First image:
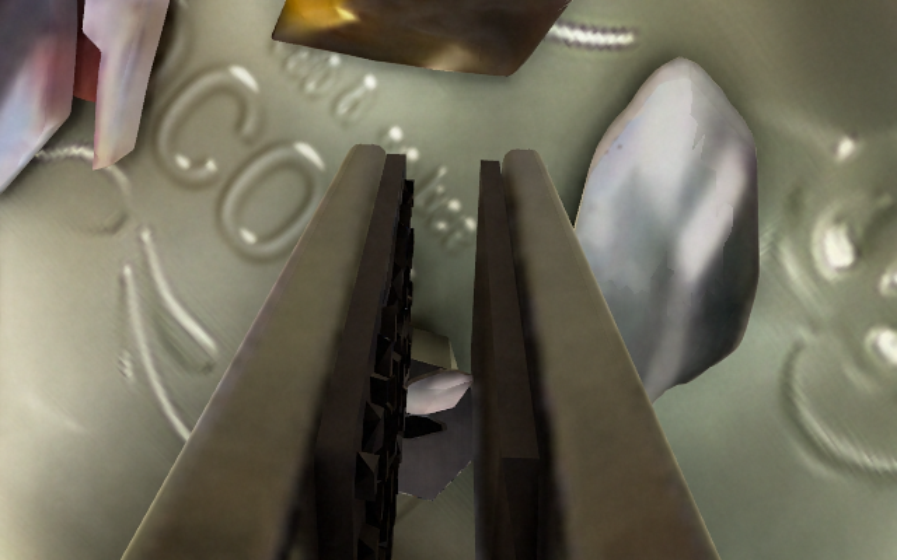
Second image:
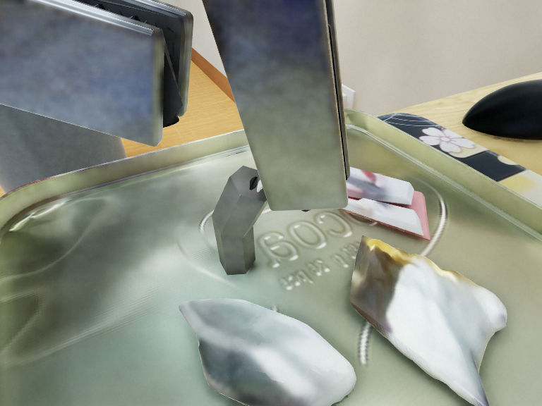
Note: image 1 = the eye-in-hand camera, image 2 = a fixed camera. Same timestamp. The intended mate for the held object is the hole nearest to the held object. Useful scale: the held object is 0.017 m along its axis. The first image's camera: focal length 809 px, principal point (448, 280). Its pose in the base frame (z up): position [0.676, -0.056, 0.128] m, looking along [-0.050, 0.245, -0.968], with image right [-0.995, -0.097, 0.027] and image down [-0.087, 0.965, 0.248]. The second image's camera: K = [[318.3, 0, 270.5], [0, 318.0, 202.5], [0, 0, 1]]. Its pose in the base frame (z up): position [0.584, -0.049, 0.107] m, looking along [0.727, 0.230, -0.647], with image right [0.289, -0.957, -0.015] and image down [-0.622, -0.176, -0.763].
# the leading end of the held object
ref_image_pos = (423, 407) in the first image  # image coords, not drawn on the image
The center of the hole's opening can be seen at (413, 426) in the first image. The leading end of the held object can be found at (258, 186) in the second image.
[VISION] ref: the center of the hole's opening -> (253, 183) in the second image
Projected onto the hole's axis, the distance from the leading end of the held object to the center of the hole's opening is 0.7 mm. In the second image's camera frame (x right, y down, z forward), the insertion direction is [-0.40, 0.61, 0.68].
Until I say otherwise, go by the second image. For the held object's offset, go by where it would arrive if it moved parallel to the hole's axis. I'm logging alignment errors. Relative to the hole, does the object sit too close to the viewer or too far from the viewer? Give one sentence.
It sits too close to the viewer.
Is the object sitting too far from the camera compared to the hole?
No
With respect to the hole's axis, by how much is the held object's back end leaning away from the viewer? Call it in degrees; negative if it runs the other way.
-4.7
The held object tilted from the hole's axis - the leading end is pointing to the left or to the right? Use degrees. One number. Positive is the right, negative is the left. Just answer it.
-9.4
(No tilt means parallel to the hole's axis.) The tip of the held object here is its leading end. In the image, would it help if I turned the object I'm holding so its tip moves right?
Yes
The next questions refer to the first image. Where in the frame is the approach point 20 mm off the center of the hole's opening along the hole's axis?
(418, 423)
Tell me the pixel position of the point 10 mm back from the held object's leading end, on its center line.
(435, 390)
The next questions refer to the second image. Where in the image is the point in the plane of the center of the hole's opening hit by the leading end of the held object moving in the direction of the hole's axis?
(258, 187)
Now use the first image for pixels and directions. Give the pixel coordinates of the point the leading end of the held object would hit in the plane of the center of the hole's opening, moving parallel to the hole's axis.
(423, 407)
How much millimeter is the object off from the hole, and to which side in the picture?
1.2 mm to the right
